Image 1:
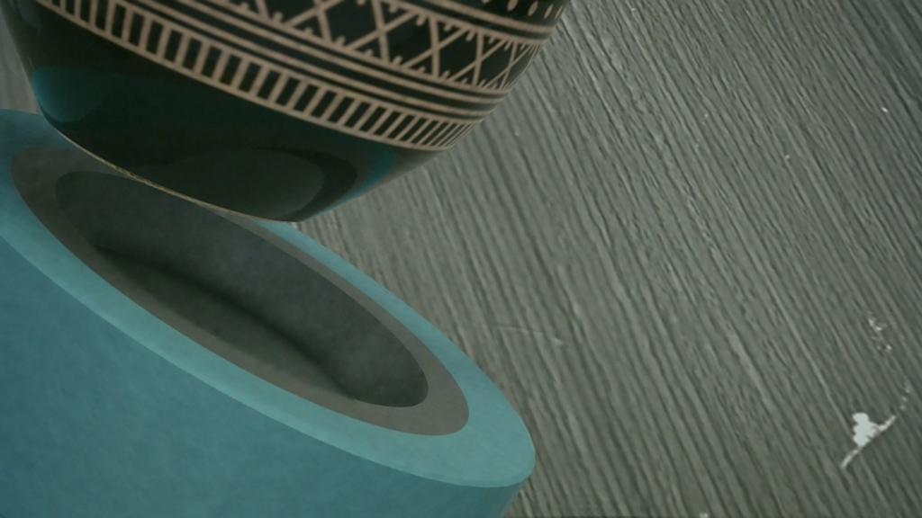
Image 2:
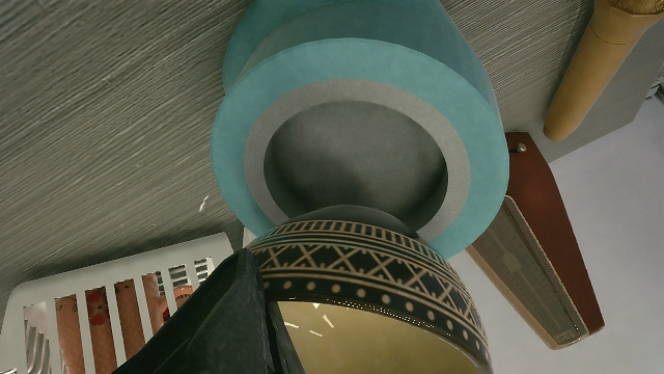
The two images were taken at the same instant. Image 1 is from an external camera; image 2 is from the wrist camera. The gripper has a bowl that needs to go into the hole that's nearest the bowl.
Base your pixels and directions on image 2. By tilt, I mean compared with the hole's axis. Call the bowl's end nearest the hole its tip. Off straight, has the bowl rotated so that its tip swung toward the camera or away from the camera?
Toward the camera
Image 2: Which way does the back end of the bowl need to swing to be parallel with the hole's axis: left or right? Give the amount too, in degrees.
right, 1 deg
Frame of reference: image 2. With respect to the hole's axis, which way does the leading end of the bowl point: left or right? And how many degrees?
right, 1 deg
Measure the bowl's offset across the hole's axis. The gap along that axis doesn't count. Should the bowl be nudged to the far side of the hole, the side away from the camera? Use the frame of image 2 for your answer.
No
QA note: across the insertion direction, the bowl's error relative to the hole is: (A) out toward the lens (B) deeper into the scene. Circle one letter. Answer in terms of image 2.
B
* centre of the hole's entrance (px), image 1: [245, 285]
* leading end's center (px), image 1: [176, 167]
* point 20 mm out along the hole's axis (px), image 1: [296, 199]
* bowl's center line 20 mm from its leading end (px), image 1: [215, 71]
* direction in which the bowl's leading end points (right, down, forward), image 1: [-0.39, 0.90, 0.19]
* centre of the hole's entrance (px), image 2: [353, 181]
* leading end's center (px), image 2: [357, 241]
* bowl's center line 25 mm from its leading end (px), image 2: [349, 289]
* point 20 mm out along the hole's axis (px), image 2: [348, 211]
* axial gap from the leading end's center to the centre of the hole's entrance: 14.7 mm
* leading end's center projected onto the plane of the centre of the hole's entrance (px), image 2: [361, 219]
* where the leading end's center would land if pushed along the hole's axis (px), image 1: [139, 231]
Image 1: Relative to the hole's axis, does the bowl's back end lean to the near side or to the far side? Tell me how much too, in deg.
far side, 2 deg
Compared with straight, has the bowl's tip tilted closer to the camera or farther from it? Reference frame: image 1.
Closer to the camera.
